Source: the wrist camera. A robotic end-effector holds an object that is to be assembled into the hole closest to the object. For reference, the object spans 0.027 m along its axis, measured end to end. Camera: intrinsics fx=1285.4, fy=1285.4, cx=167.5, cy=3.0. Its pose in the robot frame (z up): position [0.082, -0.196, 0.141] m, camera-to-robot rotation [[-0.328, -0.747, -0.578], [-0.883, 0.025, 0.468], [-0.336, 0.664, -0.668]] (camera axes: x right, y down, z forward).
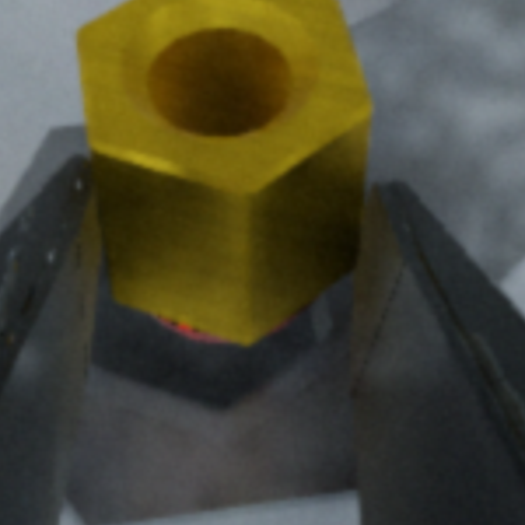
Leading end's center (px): [225, 258]
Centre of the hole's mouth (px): [199, 285]
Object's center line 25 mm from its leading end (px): [219, 80]
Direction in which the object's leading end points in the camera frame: [0.05, 0.71, 0.71]
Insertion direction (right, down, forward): [0.03, 0.72, 0.70]
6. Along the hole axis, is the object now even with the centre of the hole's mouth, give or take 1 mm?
No
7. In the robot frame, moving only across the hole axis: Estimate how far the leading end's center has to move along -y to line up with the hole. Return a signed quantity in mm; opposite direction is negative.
-2.8
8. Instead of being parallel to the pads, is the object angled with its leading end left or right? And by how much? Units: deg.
Right, 5°
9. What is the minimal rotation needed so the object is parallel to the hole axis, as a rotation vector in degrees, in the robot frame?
[0, 1, -1]
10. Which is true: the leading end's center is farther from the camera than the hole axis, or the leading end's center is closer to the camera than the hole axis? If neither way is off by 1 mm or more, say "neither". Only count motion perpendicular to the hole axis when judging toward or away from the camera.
Closer
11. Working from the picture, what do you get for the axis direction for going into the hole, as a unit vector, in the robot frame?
[-0.95, 0.32, 0.00]
